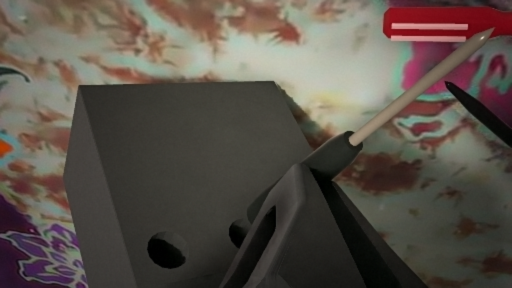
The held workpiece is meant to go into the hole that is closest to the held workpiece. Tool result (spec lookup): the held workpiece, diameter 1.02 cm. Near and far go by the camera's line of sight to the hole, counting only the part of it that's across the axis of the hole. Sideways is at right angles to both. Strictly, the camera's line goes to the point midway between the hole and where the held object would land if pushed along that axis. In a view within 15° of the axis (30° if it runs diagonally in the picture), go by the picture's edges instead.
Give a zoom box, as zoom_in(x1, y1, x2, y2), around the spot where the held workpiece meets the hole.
zoom_in(200, 188, 300, 288)
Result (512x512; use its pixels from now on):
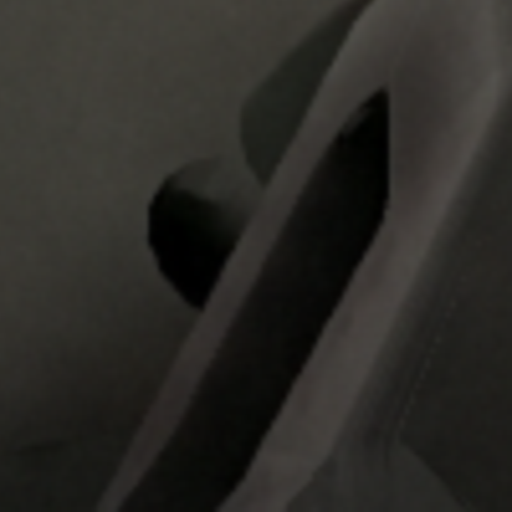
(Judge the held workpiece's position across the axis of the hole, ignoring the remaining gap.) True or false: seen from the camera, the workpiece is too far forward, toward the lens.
True
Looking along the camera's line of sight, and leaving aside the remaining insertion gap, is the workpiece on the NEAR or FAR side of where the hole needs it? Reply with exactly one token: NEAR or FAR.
NEAR
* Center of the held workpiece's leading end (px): (292, 155)
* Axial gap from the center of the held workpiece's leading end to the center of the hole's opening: 12 mm
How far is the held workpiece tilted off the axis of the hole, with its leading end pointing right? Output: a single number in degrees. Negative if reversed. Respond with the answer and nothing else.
-12
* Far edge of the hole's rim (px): (284, 174)
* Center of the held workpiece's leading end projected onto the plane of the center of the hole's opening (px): (227, 259)
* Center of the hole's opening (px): (242, 241)
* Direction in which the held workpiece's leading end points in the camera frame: [-0.48, 0.49, 0.73]
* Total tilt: 12°
